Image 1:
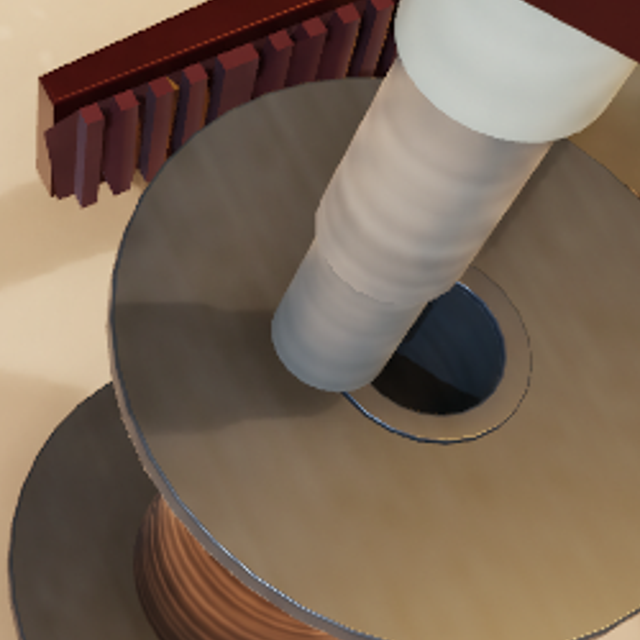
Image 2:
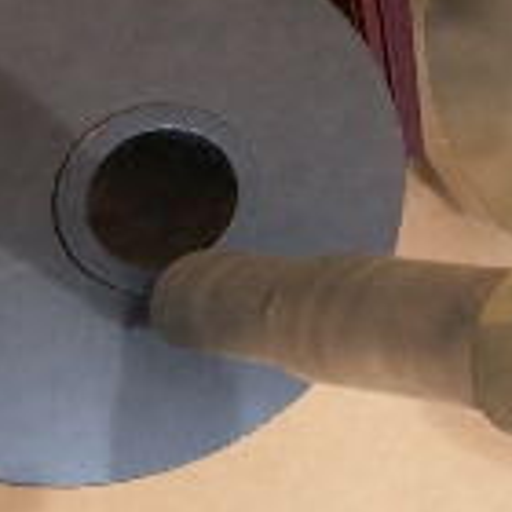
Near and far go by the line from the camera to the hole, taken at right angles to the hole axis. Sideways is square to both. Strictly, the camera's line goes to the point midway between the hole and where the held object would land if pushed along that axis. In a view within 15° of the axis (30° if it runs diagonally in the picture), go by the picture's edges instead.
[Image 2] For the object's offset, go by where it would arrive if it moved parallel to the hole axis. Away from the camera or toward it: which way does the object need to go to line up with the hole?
toward
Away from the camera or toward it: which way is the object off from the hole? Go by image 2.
away
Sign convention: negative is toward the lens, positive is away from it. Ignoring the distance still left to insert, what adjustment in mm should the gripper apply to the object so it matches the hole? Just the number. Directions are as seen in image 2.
-3
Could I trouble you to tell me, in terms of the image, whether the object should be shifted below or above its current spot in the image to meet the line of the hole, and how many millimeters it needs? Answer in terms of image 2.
Above, 10 mm
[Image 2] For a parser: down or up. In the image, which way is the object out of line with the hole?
down
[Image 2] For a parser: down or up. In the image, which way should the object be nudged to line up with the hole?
up
